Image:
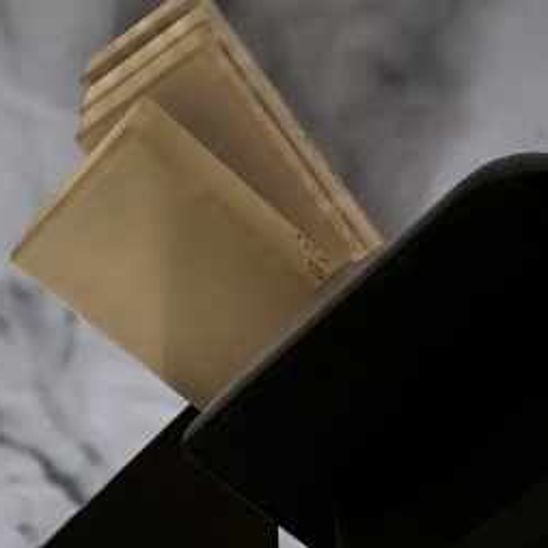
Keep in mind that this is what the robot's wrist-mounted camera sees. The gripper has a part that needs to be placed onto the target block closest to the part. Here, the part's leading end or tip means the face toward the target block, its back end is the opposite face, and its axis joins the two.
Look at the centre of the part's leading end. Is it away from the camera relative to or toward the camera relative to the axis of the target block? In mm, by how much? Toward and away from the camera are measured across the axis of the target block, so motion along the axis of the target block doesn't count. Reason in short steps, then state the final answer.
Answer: Leading end at (290,330), target block at (282,281)
Gap along the axis ≈ 13.0 mm
Pushed straight on, it lands at (283,291)
Its miss has a component of 10.0 px away from the camera
Scale that way ≈ 5.79 px/mm
Offset = 10.0 / 5.79 = 1.7 mm
Final answer: Away, 1.7 mm
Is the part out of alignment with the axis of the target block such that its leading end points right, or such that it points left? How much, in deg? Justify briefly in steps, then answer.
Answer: Leading end at (290,330)
10 mm back along its center line: (291,366)
If it were straight, that would be at (296,365)
The difference has a component of 5.9 px left
At about 7.39 px/mm, that's 5.9 / 7.39 = 0.8 mm
Its back end leans asin(0.8 / 10) = 5° that way, so its leading end points right
Final answer: Right, 5°
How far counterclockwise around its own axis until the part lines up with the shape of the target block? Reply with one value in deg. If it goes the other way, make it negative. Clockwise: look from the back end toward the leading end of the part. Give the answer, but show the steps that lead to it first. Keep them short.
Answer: Across its leading end, its midline runs from (85,157) to (464,478)
Matched to the target block, that would run from (126,120) to (425,503)
So it's rolled about 12° counterclockwise
Final answer: -12
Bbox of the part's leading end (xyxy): [30, 91, 526, 522]
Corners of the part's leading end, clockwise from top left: (145,91), (526,431), (406,522), (30,219)
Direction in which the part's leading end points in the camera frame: [0.02, -0.46, 0.89]
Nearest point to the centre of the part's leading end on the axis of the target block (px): (289,320)
